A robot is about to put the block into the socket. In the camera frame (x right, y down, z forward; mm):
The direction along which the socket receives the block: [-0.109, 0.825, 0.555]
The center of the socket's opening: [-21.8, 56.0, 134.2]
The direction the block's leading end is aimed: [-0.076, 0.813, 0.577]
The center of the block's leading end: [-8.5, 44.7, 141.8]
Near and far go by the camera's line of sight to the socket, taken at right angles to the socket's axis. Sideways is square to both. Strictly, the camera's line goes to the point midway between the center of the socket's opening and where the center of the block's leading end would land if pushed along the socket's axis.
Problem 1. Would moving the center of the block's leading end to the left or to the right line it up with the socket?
Left
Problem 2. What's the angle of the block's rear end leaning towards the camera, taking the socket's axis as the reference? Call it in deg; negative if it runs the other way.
1
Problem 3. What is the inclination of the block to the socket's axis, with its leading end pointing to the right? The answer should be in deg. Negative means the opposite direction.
2
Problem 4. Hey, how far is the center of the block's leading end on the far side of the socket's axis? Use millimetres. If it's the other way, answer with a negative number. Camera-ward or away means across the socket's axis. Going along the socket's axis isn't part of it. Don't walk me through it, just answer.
12
